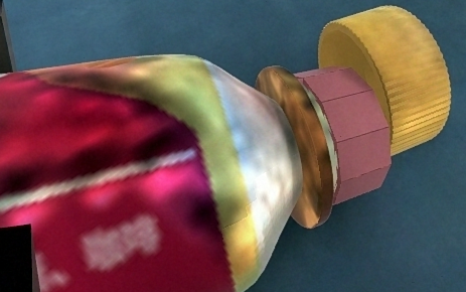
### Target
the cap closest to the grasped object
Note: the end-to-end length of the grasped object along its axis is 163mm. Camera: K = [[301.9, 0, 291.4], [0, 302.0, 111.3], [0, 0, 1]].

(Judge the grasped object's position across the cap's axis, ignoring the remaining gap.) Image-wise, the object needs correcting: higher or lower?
Higher
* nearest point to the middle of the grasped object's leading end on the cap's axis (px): (334, 98)
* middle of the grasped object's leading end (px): (348, 128)
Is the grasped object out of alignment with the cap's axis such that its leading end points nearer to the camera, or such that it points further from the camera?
further
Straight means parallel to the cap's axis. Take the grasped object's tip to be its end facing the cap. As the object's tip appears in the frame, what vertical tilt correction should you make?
Tip tilted up
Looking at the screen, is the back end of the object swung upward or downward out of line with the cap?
upward
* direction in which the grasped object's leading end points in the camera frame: [0.91, -0.23, 0.35]
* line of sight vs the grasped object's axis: 60.0°
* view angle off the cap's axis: 67.5°
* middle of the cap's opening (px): (348, 93)
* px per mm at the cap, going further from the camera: 1.5
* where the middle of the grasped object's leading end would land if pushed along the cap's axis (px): (362, 122)
